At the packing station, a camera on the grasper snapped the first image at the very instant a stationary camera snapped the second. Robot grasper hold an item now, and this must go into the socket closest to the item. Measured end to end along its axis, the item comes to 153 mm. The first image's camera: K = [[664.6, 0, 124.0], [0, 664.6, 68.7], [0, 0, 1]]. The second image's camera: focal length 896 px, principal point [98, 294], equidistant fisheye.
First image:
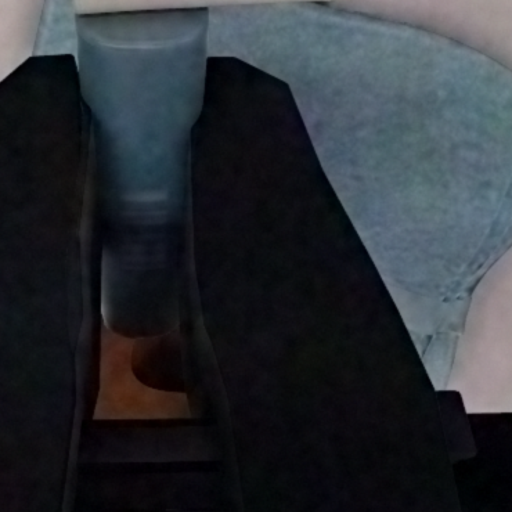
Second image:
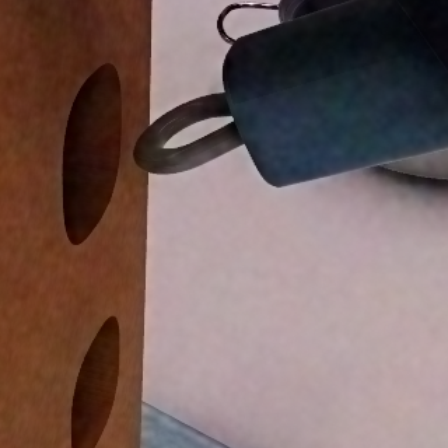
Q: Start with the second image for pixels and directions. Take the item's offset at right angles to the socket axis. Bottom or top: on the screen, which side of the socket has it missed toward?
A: top

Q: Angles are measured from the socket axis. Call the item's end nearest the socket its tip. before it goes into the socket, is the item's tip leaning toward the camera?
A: no

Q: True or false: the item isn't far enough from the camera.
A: False

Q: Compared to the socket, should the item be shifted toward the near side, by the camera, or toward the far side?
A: Toward the near side, 6.4 mm.

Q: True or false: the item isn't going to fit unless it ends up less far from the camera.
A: True

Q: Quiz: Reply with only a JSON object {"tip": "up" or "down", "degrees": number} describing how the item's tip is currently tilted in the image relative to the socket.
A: {"tip": "down", "degrees": 22}

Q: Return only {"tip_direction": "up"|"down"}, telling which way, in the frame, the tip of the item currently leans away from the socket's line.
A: {"tip_direction": "down"}

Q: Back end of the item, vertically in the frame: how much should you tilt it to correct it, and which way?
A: 22°, down
